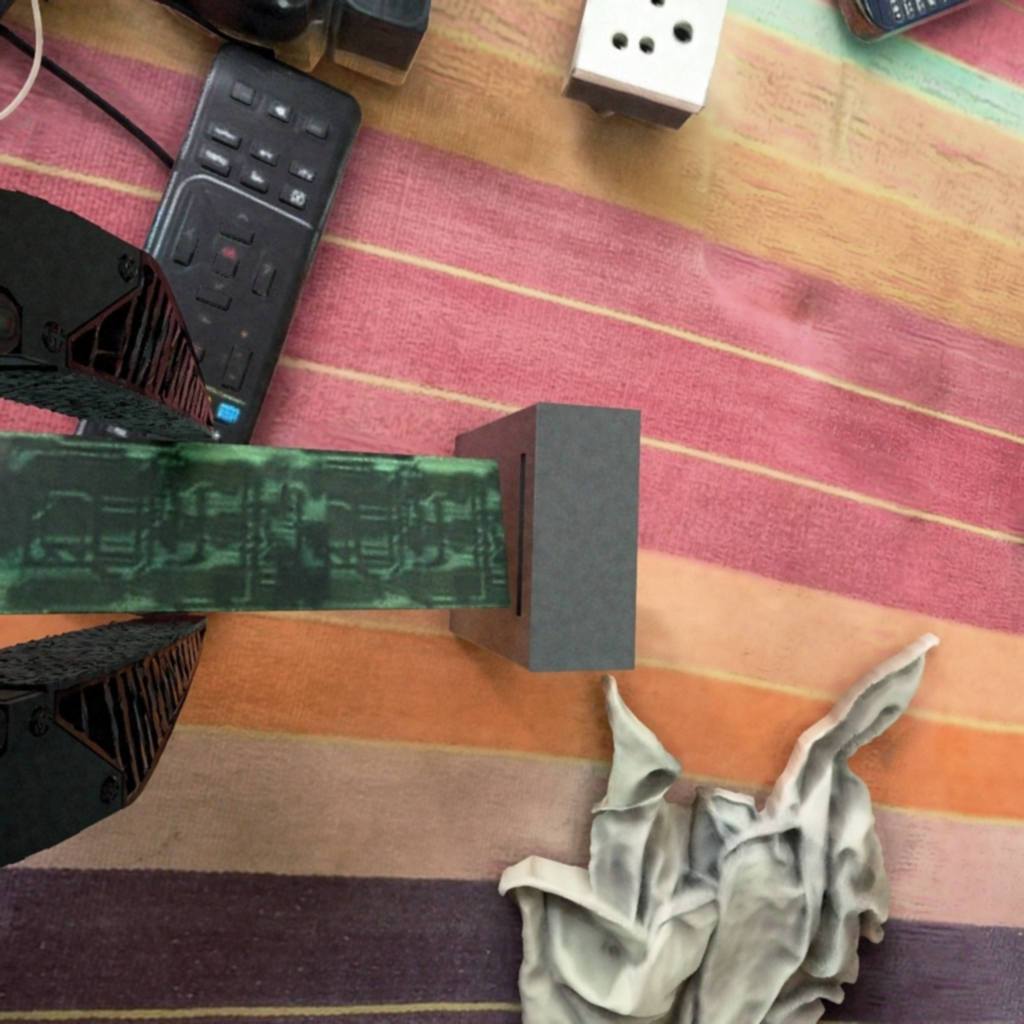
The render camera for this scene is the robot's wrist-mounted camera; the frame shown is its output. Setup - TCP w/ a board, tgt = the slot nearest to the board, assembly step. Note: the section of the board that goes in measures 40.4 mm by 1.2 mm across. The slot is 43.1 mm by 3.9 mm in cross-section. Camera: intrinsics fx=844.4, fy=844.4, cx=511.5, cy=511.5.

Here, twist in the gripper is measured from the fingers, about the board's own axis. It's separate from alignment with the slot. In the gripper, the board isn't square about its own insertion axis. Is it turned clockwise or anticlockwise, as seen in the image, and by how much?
anticlockwise, 17.8°
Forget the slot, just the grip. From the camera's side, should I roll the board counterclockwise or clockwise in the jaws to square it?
clockwise
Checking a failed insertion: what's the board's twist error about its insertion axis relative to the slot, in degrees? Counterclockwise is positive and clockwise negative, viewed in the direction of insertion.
17.3°
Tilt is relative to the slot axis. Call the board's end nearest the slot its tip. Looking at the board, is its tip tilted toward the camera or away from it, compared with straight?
away
